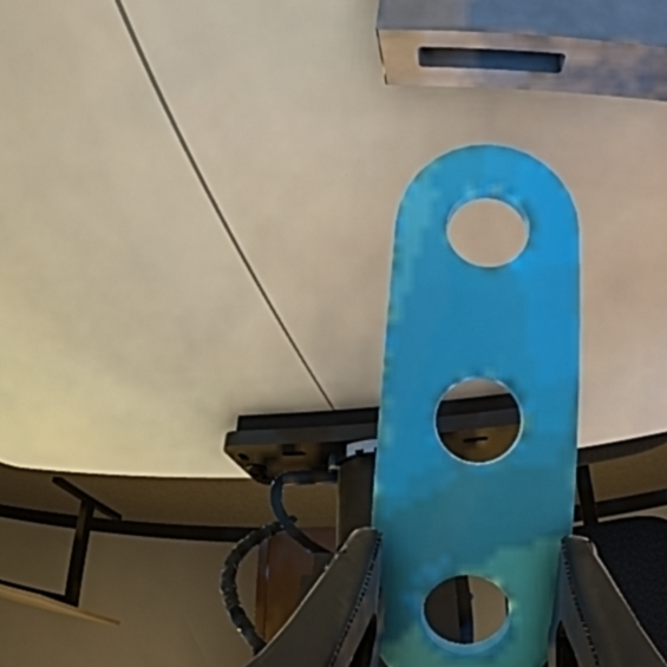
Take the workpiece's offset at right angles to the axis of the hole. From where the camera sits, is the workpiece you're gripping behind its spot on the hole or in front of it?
In front
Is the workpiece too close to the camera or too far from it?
Too close
